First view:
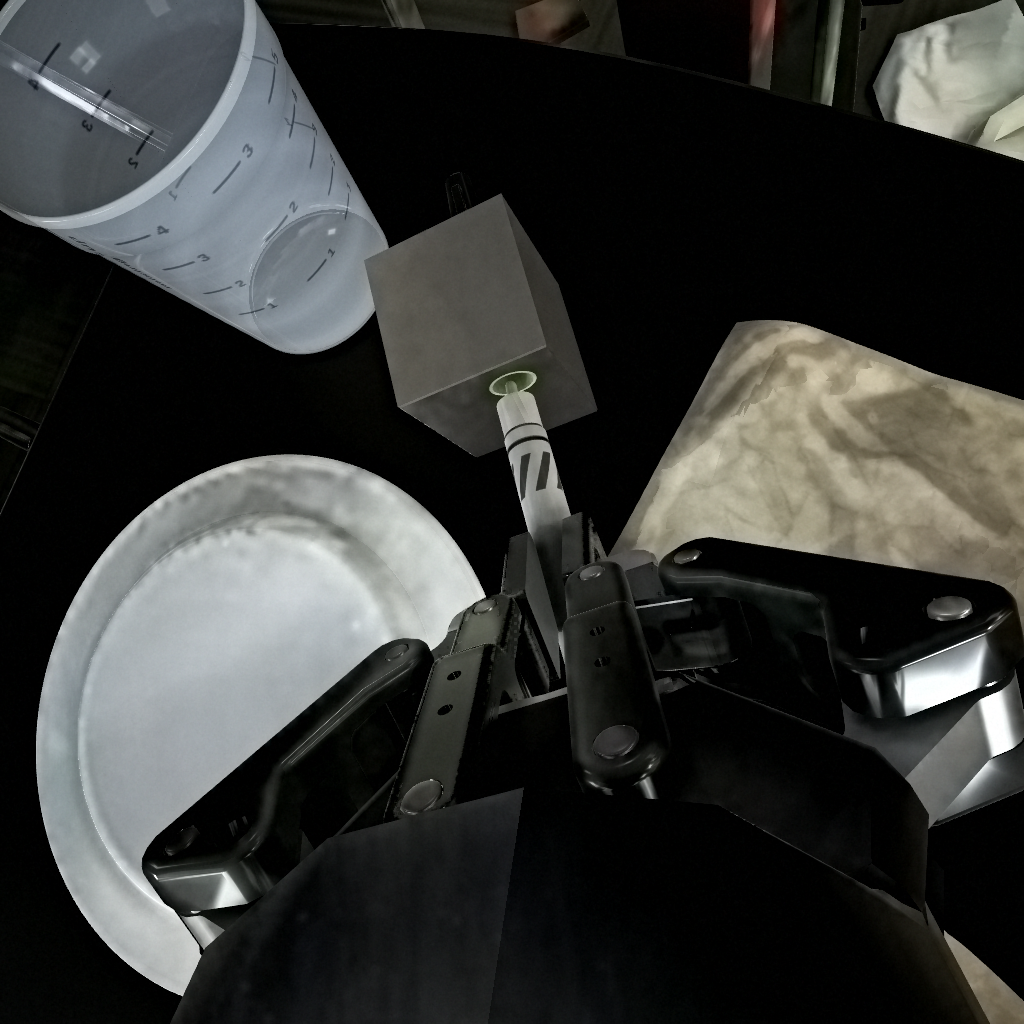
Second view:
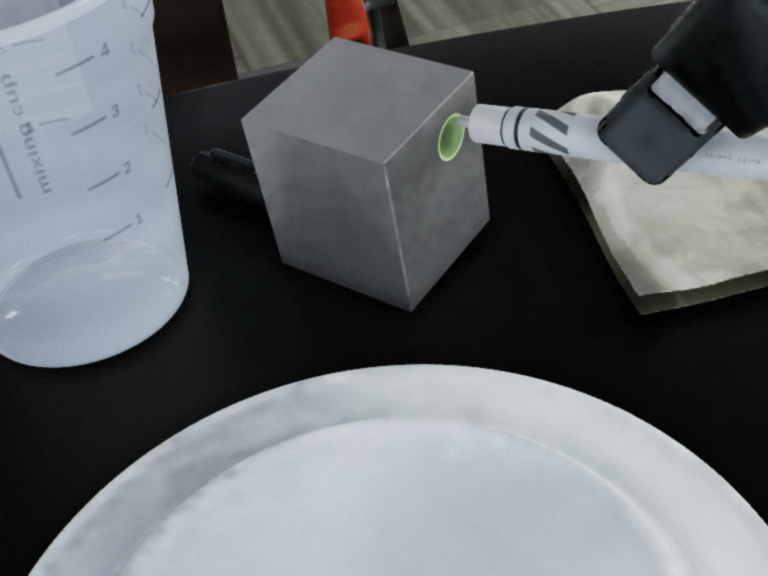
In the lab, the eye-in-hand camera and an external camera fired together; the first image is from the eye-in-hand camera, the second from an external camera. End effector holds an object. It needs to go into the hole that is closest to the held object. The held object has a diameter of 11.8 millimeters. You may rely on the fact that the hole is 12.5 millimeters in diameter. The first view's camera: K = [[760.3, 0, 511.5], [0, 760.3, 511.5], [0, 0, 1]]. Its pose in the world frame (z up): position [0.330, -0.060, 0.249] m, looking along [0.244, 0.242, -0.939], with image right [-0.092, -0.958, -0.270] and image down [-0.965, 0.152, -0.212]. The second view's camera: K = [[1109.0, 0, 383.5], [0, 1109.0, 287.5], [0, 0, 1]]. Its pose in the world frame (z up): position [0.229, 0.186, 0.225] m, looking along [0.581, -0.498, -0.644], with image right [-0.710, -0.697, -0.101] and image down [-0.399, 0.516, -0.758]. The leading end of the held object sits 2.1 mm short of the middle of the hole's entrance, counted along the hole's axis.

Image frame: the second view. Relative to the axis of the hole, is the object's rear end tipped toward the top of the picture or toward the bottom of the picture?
Up

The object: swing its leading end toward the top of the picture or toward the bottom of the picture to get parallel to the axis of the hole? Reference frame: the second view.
Up

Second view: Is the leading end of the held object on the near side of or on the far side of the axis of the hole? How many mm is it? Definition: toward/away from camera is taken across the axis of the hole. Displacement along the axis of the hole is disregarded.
Near side, 4 mm

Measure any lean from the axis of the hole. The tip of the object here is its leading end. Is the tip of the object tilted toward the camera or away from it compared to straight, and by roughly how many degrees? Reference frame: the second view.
Away from the camera, 4°

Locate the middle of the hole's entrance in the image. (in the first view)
(513, 383)

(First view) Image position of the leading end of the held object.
(509, 381)

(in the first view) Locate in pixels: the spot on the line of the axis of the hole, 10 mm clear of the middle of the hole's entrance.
(521, 413)

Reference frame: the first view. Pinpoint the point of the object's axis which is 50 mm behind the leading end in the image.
(553, 538)

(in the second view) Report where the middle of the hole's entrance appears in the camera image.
(451, 137)

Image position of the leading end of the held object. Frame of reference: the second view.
(456, 120)

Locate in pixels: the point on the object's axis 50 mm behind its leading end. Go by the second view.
(617, 140)

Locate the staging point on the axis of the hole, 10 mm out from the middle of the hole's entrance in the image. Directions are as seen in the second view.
(480, 145)

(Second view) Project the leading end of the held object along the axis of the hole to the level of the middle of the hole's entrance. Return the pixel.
(450, 118)

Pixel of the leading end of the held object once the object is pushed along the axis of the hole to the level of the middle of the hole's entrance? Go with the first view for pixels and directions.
(507, 375)

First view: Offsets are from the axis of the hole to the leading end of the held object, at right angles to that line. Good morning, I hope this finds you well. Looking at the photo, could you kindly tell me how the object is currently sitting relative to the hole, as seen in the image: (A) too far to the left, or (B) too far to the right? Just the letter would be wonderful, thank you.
A

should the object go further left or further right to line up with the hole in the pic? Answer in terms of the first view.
further right
